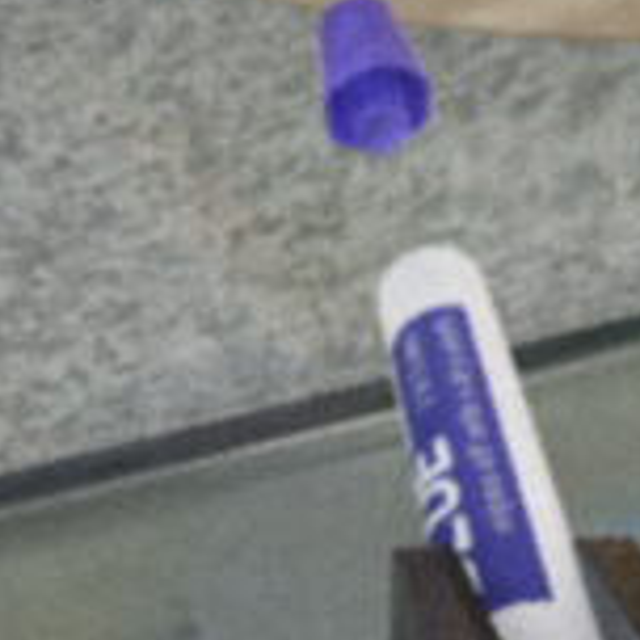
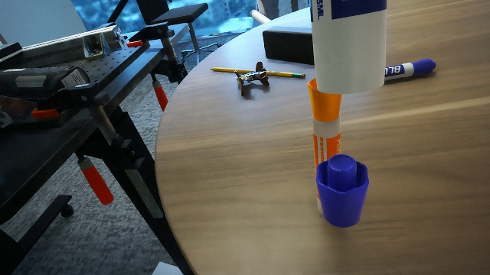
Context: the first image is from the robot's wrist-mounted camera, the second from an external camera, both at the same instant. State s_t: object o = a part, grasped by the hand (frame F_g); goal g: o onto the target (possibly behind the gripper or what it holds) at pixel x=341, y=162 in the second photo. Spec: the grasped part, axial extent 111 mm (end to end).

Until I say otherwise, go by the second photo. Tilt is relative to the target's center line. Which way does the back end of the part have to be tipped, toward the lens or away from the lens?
Toward the lens

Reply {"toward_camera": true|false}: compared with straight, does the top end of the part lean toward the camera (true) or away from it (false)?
{"toward_camera": false}

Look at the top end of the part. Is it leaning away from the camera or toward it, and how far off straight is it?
Away from the camera, 13.8 degrees

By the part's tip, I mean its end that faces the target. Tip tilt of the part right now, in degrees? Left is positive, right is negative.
-2.9°

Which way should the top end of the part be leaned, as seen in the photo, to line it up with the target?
Right

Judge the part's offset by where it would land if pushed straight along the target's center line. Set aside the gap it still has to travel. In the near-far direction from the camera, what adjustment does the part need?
Move it farther from the camera.

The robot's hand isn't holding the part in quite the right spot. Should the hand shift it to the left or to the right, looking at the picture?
It should shift it to the left.

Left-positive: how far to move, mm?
1.8 mm
